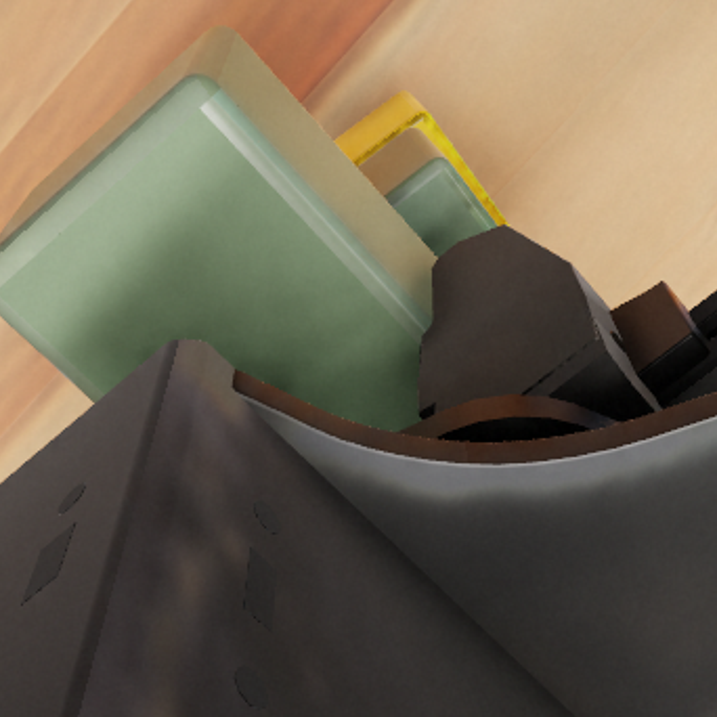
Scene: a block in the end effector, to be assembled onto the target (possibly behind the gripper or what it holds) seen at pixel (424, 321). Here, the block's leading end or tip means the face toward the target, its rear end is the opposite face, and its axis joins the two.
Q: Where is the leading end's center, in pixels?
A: x=392, y=390
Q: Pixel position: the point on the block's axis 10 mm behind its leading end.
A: x=393, y=427
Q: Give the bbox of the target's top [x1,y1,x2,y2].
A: [251, 150, 588, 478]
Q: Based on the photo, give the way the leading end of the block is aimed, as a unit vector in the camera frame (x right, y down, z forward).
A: [-0.09, -0.44, 0.89]
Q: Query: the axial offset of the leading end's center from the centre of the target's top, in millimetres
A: 8.1 mm
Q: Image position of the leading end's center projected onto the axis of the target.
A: x=432, y=340
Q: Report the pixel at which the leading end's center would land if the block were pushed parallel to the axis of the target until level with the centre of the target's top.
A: x=385, y=369
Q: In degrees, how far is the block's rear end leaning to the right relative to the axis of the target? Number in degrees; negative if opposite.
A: -6.4
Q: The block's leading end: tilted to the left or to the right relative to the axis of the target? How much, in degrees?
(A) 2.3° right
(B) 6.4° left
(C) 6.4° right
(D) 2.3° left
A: C
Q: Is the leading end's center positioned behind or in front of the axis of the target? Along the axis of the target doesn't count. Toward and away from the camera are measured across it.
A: behind
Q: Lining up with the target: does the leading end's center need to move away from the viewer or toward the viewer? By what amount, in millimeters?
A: toward, 4.1 mm
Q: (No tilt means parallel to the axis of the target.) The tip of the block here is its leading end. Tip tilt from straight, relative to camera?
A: 3.8° toward the camera.
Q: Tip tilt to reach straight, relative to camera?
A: 3.8° away from the camera.
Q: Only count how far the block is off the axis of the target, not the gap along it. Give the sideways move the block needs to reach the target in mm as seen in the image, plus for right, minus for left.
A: +6.6 mm
